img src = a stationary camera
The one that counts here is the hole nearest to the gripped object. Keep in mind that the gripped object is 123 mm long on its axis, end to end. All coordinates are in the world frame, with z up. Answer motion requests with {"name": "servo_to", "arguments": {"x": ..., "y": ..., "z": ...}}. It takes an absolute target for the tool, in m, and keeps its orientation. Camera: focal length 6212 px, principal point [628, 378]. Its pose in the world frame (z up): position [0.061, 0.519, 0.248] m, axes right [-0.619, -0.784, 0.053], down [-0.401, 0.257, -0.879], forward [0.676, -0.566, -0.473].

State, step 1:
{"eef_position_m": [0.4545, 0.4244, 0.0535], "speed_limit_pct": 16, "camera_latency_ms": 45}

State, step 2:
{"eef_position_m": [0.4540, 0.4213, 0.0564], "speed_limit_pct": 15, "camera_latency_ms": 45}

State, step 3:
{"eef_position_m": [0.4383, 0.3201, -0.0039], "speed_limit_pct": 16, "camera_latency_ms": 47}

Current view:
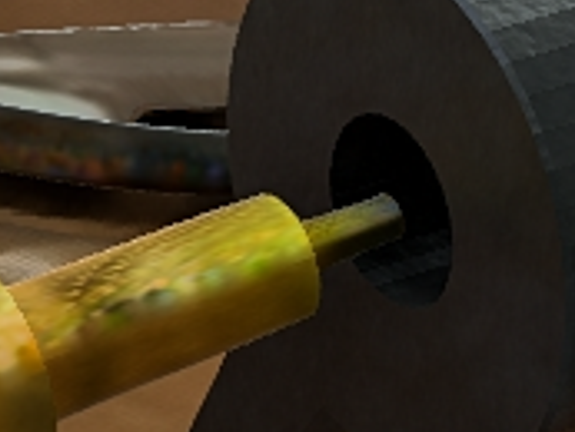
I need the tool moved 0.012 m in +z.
{"name": "servo_to", "arguments": {"x": 0.4383, "y": 0.3201, "z": 0.0081}}
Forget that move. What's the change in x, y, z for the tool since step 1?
[-0.0162, -0.1043, -0.0574]
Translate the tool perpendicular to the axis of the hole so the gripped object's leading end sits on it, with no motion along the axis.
{"name": "servo_to", "arguments": {"x": 0.4388, "y": 0.3201, "z": -0.0039}}
